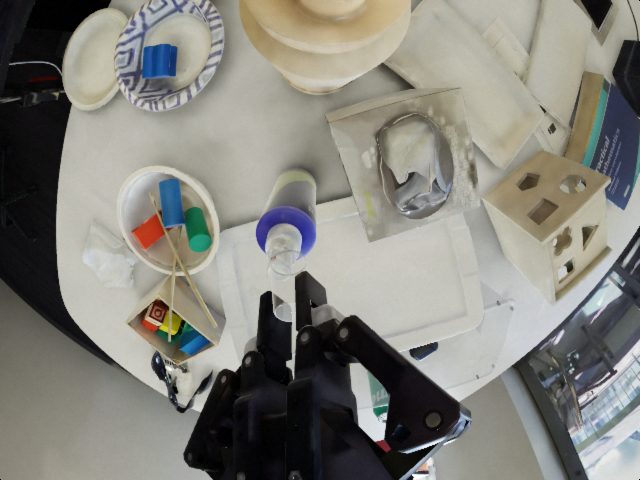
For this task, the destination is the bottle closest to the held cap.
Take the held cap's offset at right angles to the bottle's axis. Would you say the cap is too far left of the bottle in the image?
No
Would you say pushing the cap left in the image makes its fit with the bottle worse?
No
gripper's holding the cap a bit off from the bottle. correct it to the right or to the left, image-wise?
to the left
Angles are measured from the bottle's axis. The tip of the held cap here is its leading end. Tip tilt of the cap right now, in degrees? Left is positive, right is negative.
+10°
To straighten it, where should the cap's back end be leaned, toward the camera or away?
It should be leaned toward the camera.
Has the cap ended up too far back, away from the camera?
No
